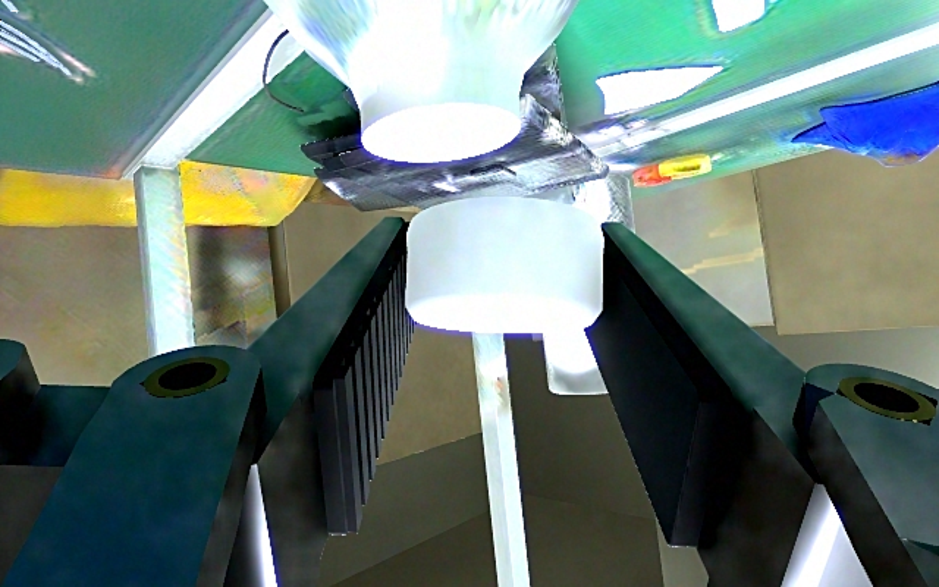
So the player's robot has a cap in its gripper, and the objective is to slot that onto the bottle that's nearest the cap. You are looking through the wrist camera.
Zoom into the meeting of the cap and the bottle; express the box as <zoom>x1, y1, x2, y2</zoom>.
<zoom>320, 0, 740, 420</zoom>
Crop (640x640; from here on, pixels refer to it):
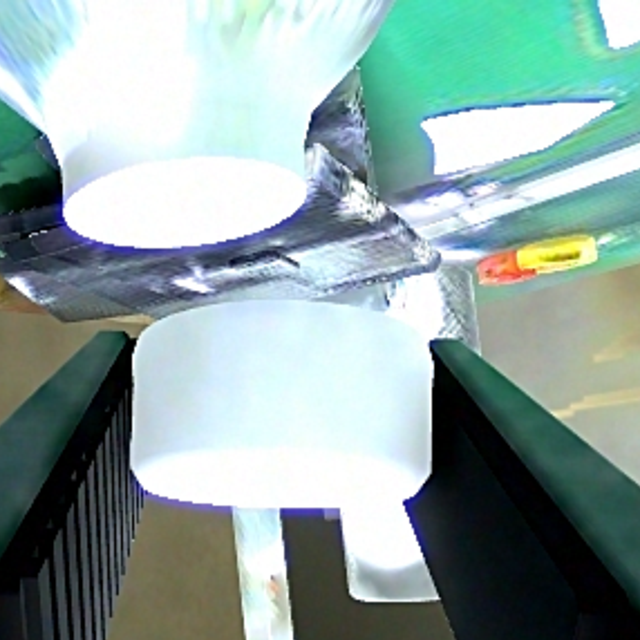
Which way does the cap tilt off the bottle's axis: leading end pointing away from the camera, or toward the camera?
away
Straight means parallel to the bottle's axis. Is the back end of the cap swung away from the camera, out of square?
No
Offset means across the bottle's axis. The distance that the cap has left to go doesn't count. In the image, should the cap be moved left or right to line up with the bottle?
Left
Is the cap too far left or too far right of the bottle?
right
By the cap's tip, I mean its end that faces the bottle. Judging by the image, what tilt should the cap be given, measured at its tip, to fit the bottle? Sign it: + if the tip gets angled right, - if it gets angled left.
-8°
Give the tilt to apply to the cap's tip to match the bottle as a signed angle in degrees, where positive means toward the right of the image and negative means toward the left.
-8°
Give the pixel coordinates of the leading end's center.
(281, 353)
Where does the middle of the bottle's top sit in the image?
(186, 208)
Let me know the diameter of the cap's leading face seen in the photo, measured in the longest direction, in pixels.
296 px
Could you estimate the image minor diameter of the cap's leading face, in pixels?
93 px
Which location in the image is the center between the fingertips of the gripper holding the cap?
(275, 412)
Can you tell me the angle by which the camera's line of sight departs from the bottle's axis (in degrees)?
70°
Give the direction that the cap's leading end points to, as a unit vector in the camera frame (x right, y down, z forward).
[0.03, -0.98, 0.19]
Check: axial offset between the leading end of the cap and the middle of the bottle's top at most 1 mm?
no
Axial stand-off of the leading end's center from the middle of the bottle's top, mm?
19.4 mm
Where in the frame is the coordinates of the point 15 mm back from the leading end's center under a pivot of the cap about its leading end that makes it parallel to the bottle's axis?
(294, 475)
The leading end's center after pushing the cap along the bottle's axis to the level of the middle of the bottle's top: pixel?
(263, 198)
